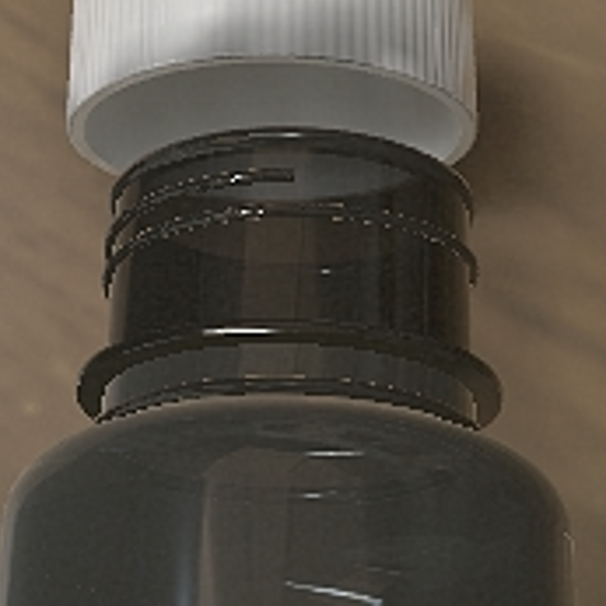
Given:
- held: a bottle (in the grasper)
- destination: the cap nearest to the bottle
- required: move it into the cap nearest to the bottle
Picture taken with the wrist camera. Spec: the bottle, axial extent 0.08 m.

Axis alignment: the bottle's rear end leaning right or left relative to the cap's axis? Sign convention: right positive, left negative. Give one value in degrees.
-0.8

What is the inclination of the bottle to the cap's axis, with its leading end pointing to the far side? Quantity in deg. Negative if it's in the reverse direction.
+4.0

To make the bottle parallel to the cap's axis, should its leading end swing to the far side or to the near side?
Near side

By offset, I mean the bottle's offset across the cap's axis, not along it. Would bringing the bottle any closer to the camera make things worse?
No

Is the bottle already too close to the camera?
No

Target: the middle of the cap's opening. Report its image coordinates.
(271, 135)

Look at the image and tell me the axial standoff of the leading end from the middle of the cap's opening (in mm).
5.5 mm

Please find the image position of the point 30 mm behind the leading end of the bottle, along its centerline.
(286, 535)

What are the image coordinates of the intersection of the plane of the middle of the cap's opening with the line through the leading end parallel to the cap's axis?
(291, 142)

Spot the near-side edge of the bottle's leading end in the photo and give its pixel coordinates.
(292, 120)

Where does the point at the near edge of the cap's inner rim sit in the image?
(271, 59)

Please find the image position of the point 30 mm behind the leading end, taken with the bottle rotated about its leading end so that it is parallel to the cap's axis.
(291, 540)

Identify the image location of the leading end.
(291, 199)

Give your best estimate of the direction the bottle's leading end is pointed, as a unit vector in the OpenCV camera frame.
[0.03, -0.88, 0.47]

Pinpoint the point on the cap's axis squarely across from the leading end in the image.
(271, 193)
